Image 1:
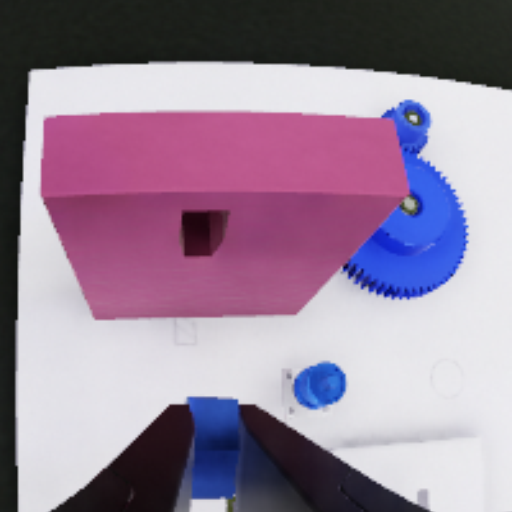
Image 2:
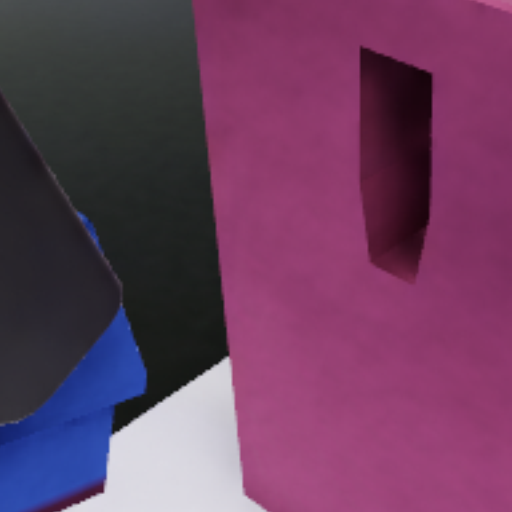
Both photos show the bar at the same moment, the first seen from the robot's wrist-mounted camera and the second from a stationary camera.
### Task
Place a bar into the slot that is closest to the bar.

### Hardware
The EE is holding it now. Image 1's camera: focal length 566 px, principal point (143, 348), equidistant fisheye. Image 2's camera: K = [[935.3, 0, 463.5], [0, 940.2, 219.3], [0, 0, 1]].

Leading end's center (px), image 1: (208, 394)
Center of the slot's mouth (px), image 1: (202, 236)
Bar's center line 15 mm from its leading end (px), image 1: (209, 464)
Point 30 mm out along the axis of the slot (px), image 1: (208, 370)
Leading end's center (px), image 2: (117, 337)
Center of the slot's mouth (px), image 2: (394, 175)
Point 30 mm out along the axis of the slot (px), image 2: (169, 307)
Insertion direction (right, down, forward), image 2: [0.60, -0.41, 0.69]
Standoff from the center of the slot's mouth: 35.1 mm
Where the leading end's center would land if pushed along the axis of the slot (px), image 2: (392, 175)
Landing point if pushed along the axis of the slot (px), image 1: (201, 236)
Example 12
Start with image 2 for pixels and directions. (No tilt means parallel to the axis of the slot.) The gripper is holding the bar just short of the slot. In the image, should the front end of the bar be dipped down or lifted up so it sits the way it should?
up
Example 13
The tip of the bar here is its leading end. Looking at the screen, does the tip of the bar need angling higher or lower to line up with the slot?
Higher
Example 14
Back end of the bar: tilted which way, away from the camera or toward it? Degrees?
Toward the camera, 9°
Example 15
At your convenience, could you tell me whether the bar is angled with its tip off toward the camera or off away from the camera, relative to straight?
Away
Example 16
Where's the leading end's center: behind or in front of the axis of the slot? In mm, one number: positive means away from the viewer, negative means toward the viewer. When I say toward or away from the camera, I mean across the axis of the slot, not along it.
0.3
